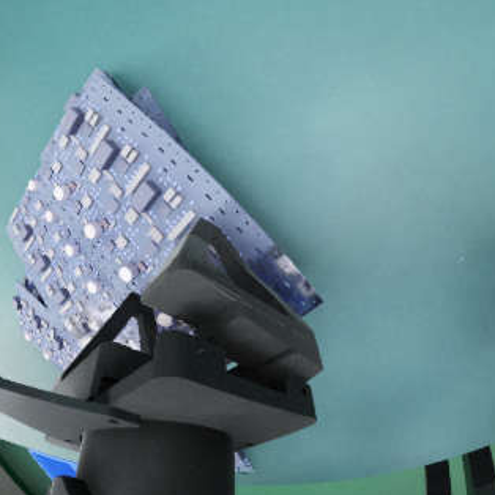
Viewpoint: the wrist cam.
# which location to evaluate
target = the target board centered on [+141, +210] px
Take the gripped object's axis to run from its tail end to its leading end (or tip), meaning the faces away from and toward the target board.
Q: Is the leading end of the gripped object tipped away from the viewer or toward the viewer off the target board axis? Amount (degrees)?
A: 0°
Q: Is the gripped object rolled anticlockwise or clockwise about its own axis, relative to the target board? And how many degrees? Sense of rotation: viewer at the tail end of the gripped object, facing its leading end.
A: 2° anticlockwise
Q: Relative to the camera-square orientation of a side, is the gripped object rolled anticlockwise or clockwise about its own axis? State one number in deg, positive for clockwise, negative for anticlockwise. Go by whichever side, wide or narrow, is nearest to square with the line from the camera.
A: -25
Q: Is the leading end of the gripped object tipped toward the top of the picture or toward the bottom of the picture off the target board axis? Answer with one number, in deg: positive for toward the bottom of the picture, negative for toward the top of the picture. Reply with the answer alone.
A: 2
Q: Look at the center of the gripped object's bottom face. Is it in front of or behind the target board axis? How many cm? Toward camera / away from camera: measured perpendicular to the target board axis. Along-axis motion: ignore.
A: 1.27 cm in front
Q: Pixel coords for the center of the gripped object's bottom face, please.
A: x=149, y=230
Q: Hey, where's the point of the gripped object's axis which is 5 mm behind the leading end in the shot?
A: x=144, y=231
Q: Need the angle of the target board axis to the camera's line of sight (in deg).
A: 36
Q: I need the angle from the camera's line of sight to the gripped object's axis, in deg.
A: 36
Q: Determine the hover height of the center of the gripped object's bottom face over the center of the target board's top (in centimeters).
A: 1.73
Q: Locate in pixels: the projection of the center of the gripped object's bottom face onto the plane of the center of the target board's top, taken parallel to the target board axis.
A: x=163, y=223
